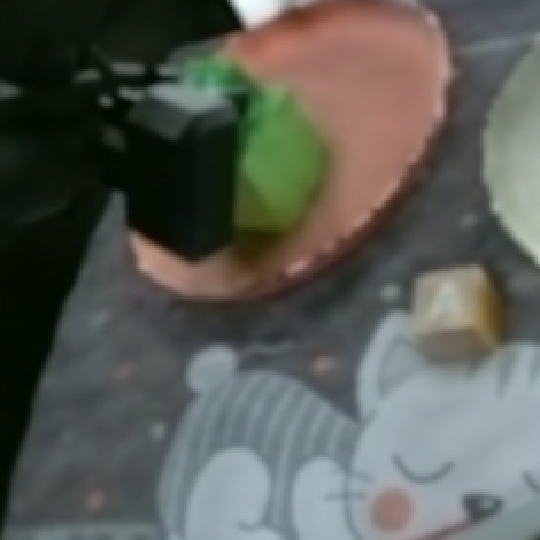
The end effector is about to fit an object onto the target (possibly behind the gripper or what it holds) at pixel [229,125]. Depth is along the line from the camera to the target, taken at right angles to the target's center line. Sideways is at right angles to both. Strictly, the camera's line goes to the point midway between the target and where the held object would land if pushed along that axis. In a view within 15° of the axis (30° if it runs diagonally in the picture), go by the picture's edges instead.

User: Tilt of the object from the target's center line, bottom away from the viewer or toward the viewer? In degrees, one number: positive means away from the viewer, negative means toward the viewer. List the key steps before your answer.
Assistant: If it were straight, the object would be seen about 55° from end-on
It's seen about 46° from end-on
Its upper end leans 55 - 46 = 9° toward the viewer, so its bottom points away from the viewer
So: 9

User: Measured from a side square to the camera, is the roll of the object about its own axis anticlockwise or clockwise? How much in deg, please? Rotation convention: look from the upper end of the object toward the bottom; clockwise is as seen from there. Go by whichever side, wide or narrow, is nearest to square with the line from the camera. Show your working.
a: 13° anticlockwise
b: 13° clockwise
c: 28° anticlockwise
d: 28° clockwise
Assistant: Across its bottom, its midline runs from (220, 150) to (243, 91)
Square to the camera, that would run from (211, 146) to (253, 95)
So it's rolled about 28° anticlockwise
So: c

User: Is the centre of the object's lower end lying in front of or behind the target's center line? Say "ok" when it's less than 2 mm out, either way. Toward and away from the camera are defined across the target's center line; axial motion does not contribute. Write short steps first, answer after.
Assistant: Bottom at (232, 120), target at (229, 125)
Gap along the axis ≈ 5.6 mm
Pushed straight on, it lands at (237, 128)
Its miss has a component of 6.9 px toward the viewer
Scale that way ≈ 1.13 px/mm
Offset = 6.9 / 1.13 = 6.1 mm
So: in front
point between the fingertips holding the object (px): (223, 92)
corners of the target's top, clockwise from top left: (219, 86), (288, 86), (242, 168), (173, 165)
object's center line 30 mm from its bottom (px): (200, 90)
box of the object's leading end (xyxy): [197, 91, 268, 152]
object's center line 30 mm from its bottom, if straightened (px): (201, 80)
